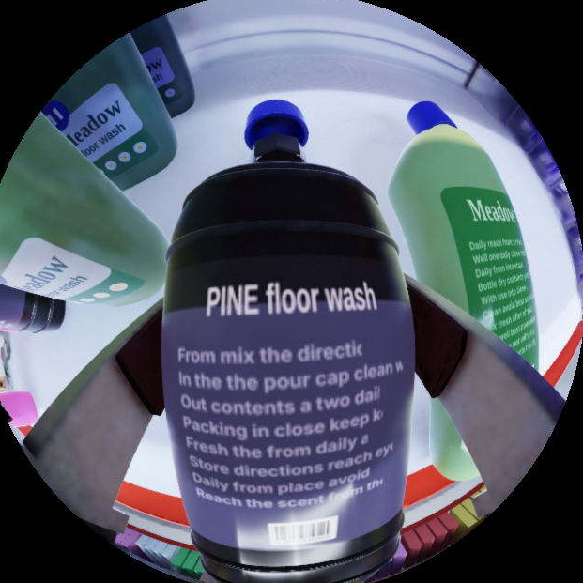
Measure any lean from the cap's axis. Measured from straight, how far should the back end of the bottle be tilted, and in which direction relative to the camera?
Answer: 9°, away from the camera
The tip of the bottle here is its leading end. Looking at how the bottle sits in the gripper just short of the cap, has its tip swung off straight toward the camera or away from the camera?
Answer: Its tip has swung 9° away from the camera.
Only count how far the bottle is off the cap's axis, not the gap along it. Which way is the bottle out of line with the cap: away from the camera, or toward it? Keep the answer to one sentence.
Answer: It is out of line away from the camera.
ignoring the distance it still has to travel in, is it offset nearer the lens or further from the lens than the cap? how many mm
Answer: further from the lens, 3.4 mm
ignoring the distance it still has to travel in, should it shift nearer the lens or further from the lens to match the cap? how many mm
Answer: nearer the lens, 3.4 mm
